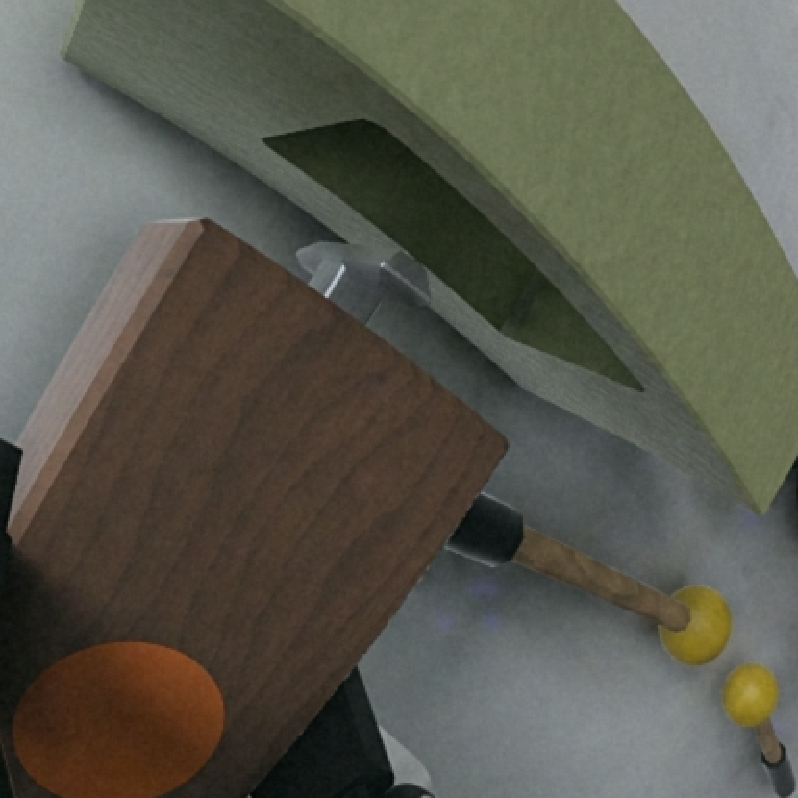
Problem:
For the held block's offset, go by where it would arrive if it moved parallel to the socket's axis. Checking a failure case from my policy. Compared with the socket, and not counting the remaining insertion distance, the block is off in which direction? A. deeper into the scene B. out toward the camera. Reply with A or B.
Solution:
A
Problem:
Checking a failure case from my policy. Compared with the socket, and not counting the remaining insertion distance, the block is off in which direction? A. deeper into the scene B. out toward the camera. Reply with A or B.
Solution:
A
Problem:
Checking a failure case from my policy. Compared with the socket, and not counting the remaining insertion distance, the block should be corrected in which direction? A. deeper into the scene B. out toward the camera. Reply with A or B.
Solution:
B
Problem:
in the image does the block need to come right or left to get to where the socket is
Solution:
right
